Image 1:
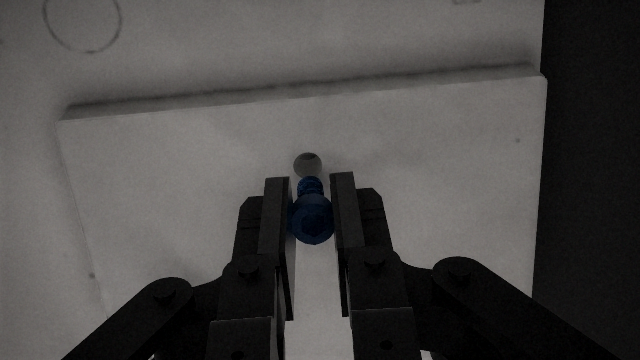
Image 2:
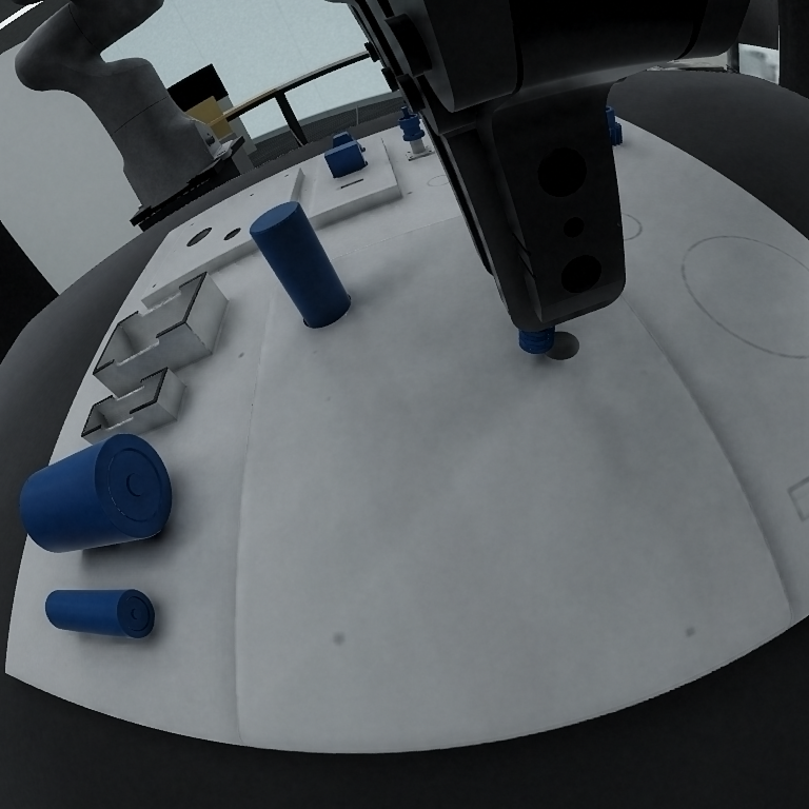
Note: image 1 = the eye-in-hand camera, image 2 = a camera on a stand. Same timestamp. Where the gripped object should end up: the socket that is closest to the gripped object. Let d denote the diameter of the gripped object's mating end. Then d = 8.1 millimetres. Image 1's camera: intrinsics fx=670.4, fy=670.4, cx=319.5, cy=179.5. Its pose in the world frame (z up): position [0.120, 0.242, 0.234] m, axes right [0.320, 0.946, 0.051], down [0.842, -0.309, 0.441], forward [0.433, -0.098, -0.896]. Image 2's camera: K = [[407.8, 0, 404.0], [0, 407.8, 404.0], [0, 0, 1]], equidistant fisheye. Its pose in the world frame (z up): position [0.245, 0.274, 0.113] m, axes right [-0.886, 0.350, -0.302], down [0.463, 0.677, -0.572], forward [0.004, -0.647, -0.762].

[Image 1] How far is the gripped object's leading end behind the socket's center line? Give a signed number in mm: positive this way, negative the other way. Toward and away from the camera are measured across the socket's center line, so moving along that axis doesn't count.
5.8
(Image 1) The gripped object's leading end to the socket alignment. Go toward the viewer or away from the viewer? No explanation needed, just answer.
toward
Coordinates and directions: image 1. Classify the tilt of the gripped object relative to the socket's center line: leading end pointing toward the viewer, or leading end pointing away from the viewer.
away
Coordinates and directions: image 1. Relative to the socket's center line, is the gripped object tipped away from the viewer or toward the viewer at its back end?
toward
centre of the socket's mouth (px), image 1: (307,165)
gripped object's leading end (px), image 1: (310,187)
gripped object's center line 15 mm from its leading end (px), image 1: (311,205)
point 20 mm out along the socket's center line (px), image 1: (310,195)
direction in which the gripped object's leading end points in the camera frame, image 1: [-0.05, -0.36, 0.93]
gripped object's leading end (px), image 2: (536,341)
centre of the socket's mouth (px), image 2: (560,344)
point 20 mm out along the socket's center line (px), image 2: (556,276)
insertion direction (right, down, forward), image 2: [0.30, 0.57, 0.76]
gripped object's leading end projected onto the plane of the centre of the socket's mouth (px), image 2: (537,351)
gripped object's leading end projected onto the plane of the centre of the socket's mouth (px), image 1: (309,182)
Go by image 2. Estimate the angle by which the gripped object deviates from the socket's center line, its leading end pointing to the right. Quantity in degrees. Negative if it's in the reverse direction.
-5
